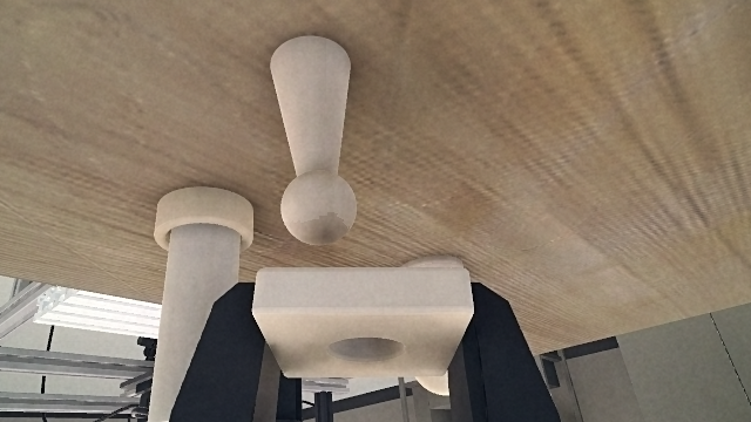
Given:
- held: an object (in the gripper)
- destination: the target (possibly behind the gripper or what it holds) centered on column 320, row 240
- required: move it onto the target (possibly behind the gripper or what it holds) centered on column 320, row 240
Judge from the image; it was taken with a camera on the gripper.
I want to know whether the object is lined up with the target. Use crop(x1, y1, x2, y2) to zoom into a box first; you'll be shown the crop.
crop(240, 110, 540, 410)
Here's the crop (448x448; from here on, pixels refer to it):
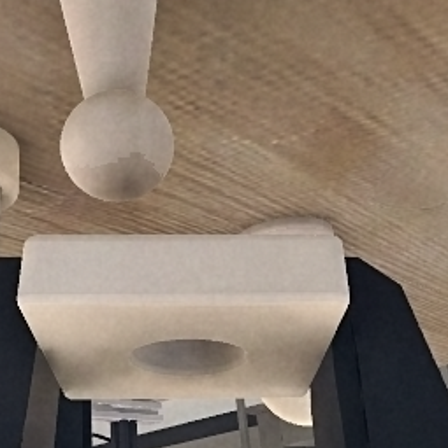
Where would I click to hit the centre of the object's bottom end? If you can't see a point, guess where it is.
(185, 296)
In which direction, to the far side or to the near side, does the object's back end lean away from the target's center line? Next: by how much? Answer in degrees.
Near side, 5 deg
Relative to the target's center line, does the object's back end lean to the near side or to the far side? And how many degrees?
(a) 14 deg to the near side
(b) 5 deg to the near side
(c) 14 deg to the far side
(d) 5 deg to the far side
b
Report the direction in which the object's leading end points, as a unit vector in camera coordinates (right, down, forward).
[-0.02, -0.83, 0.55]
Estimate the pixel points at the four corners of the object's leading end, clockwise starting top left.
(22, 231), (344, 228), (301, 342), (69, 345)
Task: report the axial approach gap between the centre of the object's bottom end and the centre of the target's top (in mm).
18.8 mm
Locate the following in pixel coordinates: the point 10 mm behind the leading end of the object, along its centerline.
(185, 357)
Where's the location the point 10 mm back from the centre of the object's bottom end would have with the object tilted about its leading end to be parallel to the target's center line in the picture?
(191, 358)
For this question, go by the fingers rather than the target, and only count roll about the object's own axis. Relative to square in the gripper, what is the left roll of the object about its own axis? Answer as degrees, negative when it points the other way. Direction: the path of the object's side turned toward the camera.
1
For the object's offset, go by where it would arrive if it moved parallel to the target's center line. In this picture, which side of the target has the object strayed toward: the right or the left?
It has strayed toward the right.
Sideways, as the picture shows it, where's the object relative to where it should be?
Too far right
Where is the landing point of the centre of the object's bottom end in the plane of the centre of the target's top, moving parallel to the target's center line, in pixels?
(175, 191)
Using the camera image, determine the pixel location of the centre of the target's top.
(120, 195)
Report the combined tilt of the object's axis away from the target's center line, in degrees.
7 deg
